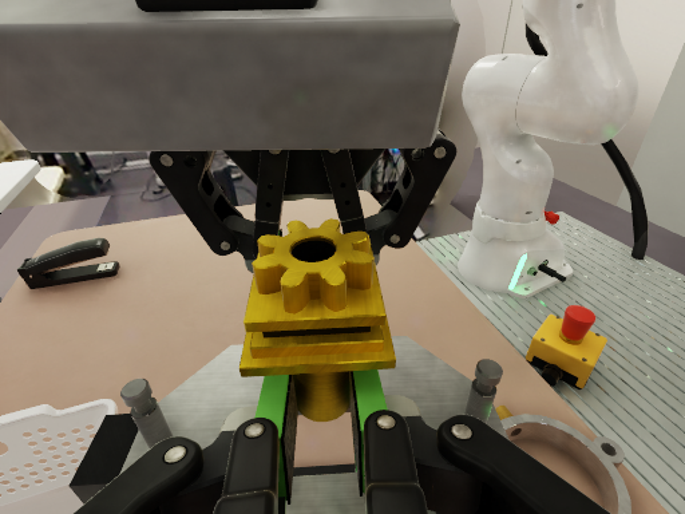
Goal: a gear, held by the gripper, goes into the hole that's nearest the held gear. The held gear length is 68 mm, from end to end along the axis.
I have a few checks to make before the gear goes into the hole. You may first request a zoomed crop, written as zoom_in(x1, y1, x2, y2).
zoom_in(140, 134, 520, 514)
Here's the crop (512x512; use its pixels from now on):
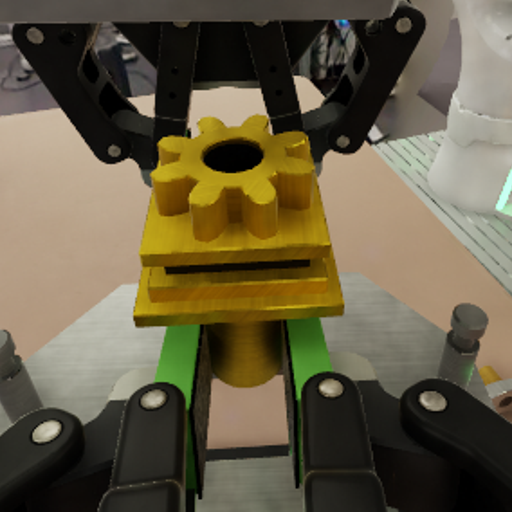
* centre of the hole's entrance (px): [241, 401]
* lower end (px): [246, 352]
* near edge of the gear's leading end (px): [249, 388]
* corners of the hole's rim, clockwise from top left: [190, 357], [292, 351], [302, 454], [180, 462]
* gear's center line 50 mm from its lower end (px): [237, 219]
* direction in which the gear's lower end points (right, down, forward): [0.01, 0.81, 0.58]
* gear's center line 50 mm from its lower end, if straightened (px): [236, 213]
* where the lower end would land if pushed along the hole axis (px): [251, 419]

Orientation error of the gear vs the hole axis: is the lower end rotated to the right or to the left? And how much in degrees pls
0°

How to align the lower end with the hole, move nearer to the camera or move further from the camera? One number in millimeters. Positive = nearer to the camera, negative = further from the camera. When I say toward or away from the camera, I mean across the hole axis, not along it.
-6.6

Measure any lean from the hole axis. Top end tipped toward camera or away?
toward
